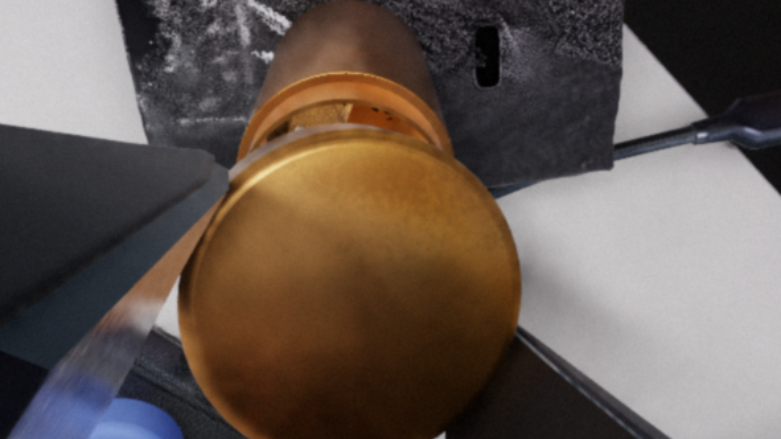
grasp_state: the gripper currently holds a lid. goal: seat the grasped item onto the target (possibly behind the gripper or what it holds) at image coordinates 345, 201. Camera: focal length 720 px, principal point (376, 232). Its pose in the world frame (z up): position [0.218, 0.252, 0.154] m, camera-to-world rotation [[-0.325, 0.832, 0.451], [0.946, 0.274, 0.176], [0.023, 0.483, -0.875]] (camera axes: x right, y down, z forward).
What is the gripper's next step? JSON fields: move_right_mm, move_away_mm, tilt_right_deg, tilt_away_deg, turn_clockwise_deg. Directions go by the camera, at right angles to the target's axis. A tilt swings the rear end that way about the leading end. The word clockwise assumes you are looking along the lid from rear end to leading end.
{"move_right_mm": 0.1, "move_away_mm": 3.8, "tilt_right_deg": -10, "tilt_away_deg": 18, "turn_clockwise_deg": 0}
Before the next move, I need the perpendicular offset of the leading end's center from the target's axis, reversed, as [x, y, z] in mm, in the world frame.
[3.7, 1.2, 0.0]
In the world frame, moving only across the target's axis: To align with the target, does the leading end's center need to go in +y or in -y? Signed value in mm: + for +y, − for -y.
1.2
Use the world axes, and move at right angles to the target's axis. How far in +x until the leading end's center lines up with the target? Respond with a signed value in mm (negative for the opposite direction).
3.7
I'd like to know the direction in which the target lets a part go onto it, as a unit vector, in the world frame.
[0.00, 0.00, -1.00]
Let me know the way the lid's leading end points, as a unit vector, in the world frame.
[0.33, -0.08, -0.94]
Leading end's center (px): (342, 279)
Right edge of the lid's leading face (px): (488, 277)
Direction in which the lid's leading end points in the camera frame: [-0.21, -0.20, 0.96]
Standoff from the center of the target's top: 26.6 mm
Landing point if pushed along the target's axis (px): (345, 176)
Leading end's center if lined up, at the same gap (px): (342, 308)
